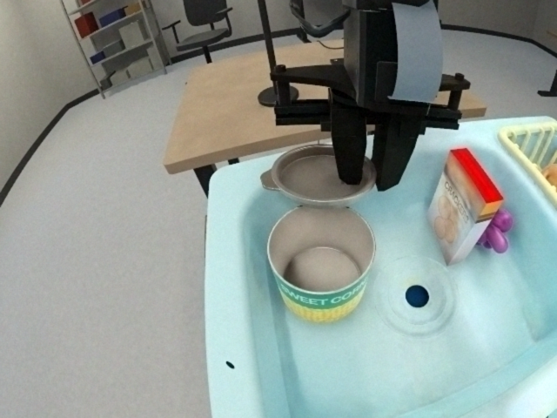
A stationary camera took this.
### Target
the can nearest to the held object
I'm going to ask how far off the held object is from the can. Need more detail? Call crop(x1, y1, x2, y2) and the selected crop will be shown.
crop(100, 50, 410, 360)
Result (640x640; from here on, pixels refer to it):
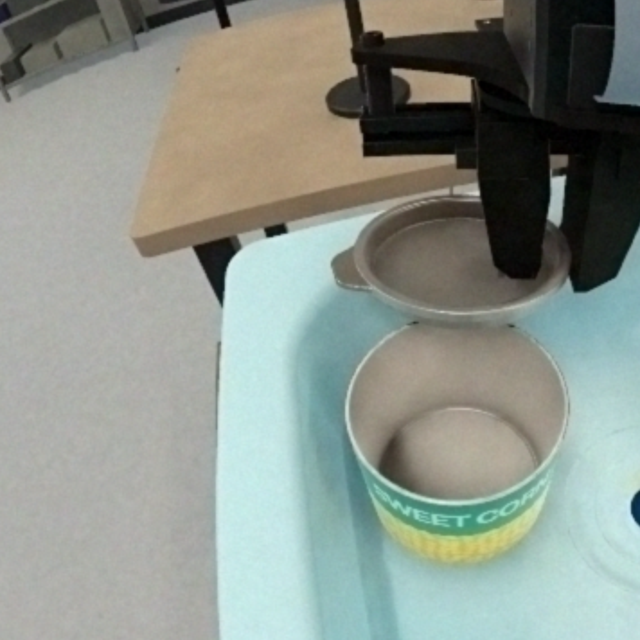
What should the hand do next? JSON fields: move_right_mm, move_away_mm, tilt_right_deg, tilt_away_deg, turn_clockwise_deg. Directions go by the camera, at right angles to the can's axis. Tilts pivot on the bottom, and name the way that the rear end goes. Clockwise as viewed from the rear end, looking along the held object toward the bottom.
{"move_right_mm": -2.7, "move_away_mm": -37.8, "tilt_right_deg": -3, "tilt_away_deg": -9, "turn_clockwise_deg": 0}
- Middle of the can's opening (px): (456, 398)
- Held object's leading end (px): (462, 269)
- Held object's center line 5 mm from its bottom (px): (462, 255)
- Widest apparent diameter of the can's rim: 216 px
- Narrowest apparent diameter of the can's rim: 184 px
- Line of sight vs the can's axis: 32°
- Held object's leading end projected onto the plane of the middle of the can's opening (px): (463, 293)
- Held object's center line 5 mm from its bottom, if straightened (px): (461, 256)
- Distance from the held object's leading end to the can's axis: 38 mm
